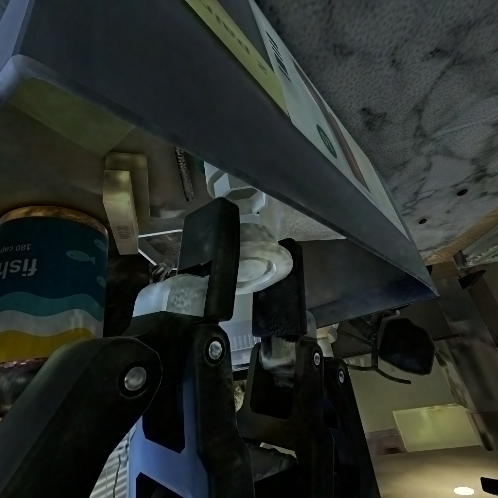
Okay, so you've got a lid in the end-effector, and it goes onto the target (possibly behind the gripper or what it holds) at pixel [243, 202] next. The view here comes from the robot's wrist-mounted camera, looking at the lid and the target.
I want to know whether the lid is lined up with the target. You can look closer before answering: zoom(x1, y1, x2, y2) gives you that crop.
zoom(130, 170, 290, 330)
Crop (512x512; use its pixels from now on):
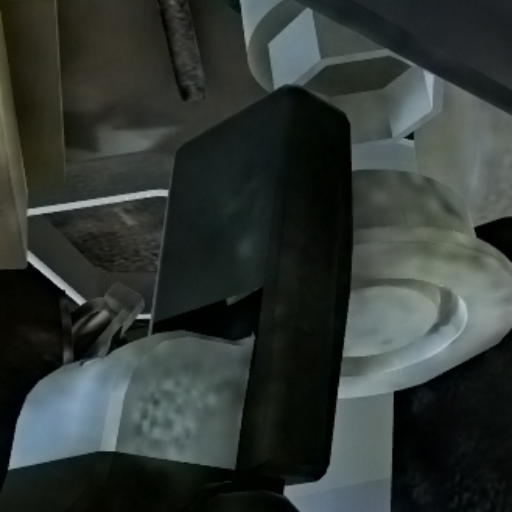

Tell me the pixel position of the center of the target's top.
(362, 104)

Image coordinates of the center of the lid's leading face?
(354, 243)

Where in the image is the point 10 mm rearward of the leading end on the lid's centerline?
(367, 315)

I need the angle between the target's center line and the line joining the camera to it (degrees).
56 deg

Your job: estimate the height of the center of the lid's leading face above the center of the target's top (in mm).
19.8 mm

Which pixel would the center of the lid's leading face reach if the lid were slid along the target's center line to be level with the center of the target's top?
(331, 106)

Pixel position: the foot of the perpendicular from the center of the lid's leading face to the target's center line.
(388, 240)

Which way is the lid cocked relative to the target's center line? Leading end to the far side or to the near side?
Far side

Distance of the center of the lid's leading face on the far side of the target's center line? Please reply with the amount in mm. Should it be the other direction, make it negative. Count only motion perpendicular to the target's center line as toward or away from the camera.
-0.8

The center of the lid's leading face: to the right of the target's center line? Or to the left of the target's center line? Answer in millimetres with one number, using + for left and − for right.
+4.0

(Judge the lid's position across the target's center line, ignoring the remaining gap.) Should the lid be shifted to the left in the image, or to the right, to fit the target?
It should be shifted to the right.

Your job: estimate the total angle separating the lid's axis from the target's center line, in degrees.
9 deg
